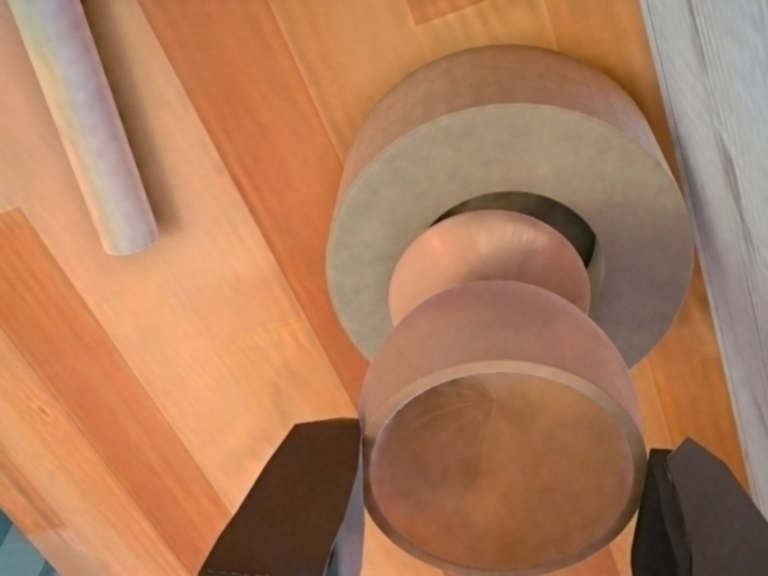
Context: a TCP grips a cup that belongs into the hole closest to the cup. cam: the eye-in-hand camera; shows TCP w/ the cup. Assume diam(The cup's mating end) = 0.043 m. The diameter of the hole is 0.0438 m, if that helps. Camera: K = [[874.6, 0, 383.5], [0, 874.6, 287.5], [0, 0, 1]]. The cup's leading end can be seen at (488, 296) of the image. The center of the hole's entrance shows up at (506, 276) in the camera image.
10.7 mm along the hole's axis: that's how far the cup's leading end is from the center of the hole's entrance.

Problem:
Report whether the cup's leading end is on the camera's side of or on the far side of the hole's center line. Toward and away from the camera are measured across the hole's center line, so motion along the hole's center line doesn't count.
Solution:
camera's side

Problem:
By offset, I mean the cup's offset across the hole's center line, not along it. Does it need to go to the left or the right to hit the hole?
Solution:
right

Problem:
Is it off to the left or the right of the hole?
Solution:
left

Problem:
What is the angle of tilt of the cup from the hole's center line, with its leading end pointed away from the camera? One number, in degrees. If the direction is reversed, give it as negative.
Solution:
4
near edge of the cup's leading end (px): (480, 207)
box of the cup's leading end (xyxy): [390, 207, 587, 375]
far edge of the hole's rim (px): (512, 352)
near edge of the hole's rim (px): (500, 191)
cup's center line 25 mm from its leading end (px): (492, 362)
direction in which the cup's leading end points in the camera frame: [0.07, -0.50, 0.86]
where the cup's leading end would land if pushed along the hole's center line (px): (486, 269)
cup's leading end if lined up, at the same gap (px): (509, 303)
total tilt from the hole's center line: 4°
